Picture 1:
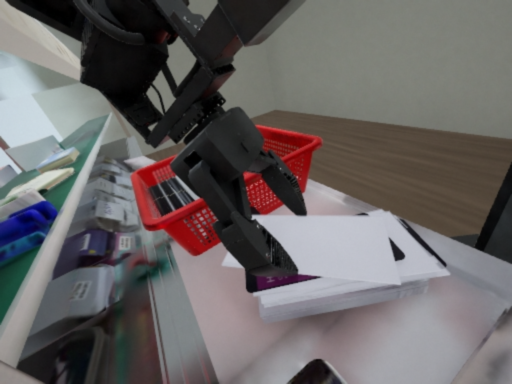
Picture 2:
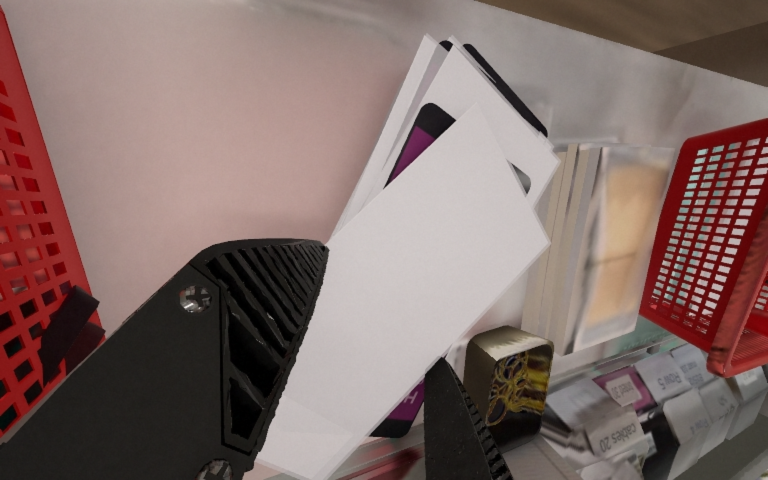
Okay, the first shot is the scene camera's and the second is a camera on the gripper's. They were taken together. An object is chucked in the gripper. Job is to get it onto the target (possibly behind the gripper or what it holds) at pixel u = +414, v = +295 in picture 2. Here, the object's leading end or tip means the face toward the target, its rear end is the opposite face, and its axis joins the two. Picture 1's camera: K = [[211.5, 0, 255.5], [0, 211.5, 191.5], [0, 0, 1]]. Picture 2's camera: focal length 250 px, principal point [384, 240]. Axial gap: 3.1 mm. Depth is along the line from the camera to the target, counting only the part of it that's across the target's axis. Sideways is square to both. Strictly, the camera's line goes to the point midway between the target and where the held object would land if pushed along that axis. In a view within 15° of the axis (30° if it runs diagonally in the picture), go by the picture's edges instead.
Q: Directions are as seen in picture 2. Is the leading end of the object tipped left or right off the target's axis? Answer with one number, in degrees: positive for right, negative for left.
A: 1
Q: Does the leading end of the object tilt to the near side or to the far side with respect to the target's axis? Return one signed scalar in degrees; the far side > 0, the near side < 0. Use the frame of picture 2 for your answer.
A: -1
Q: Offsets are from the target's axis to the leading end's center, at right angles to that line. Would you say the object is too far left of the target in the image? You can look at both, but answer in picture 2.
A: Yes
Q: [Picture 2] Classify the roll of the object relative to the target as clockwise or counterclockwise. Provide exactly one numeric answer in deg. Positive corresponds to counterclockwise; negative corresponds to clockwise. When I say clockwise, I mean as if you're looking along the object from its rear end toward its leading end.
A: -22
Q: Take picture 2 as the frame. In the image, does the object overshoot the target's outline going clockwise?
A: Yes.
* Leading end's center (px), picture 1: [302, 241]
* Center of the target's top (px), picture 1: [313, 247]
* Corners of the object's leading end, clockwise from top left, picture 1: [246, 215], [382, 216], [401, 285], [221, 265]
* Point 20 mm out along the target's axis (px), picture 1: [312, 234]
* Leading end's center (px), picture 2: [390, 309]
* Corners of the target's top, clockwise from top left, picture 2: [426, 95], [535, 180], [405, 439], [270, 431]
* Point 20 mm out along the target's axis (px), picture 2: [435, 315]
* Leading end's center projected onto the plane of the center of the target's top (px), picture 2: [388, 306]
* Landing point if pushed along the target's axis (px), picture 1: [303, 243]
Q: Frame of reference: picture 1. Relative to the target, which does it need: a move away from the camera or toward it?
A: toward
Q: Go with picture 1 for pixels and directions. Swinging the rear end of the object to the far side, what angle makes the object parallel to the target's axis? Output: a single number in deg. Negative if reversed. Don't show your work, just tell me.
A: 1
